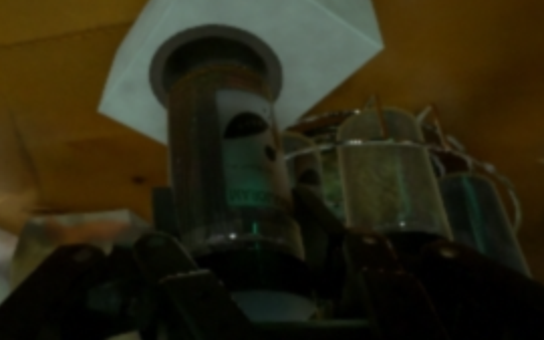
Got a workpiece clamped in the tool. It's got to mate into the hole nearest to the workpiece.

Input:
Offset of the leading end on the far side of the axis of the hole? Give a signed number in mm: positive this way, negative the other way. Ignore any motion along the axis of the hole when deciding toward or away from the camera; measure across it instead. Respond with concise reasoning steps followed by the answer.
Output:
Leading end at [218, 100], hole at [214, 81]
Gap along the axis ≈ 11.4 mm
Pushed straight in, it lands at [219, 82]
Its miss has a component of 0.4 px to the far side
Scale that way ≈ 1.76 px/mm
Offset = 0.4 / 1.76 = 0.2 mm
So: 0.2
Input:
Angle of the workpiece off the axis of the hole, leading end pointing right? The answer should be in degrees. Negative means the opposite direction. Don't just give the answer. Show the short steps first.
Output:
Leading end at [218, 100]
50 mm back along its center line: [229, 202]
If it were straight, that would be at [209, 195]
The difference has a component of 20.9 px right
At about 2.82 px/mm, that's 20.9 / 2.82 = 7.4 mm
Its tail end leans asin(7.4 / 50) = 9° that way, so its leading end points left
So: -9
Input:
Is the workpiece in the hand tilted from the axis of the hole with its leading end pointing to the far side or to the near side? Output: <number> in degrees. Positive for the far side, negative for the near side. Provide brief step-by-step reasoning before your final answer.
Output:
If it were straight, the workpiece would be seen about 43° from end-on
It's seen about 47° from end-on
Its tail end leans 47 - 43 = 4° to the far side, so its leading end points to the near side
So: -4
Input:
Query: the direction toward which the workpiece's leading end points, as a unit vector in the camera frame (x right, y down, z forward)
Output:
[-0.03, -0.80, 0.60]
